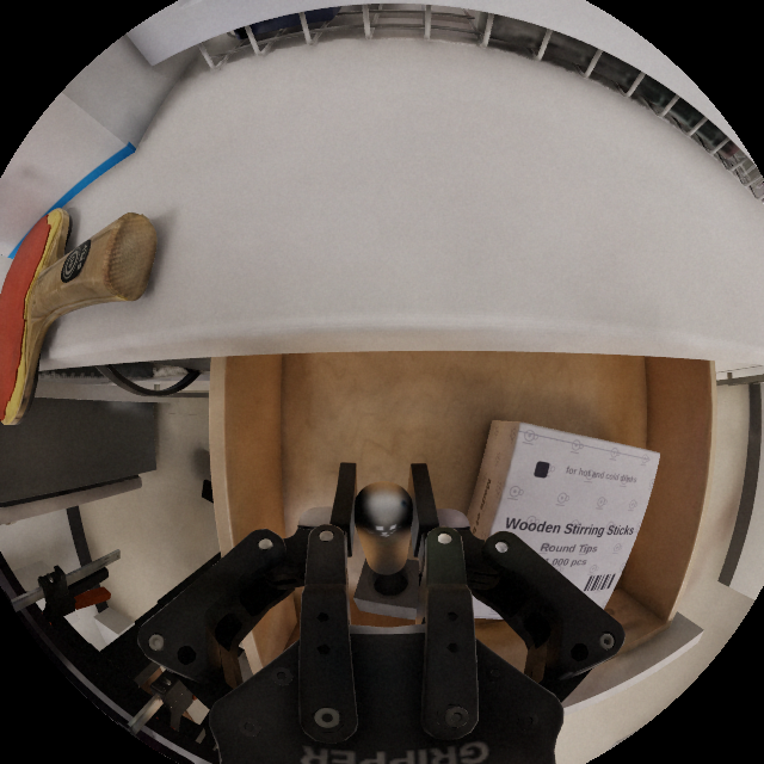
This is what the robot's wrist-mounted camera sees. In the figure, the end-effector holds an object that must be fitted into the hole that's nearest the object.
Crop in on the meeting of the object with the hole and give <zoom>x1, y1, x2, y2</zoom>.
<zoom>280, 450, 490, 660</zoom>
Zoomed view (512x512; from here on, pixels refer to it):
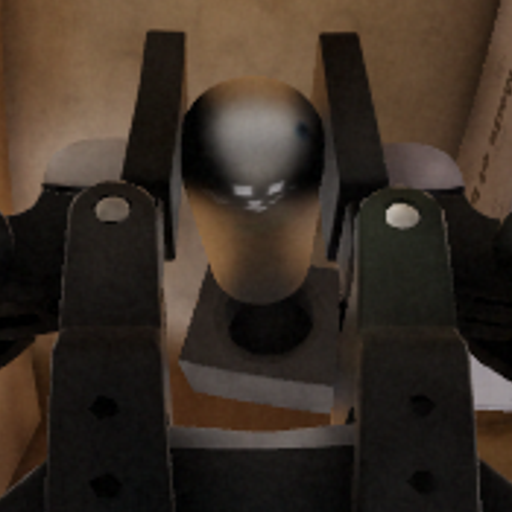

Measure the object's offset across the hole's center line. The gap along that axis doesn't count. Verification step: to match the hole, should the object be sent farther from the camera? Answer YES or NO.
NO

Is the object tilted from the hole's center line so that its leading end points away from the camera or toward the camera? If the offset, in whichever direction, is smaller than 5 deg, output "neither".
away

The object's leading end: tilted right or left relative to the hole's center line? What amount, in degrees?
left, 1 deg
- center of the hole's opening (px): (268, 315)
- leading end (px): (260, 260)
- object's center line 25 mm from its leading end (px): (258, 235)
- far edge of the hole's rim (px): (263, 277)
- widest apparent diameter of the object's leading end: 97 px
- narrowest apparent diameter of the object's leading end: 88 px
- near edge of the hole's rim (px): (274, 355)
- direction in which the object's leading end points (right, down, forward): [0.03, 0.74, 0.67]
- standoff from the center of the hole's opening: 31.7 mm
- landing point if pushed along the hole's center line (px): (266, 304)
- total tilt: 12 deg
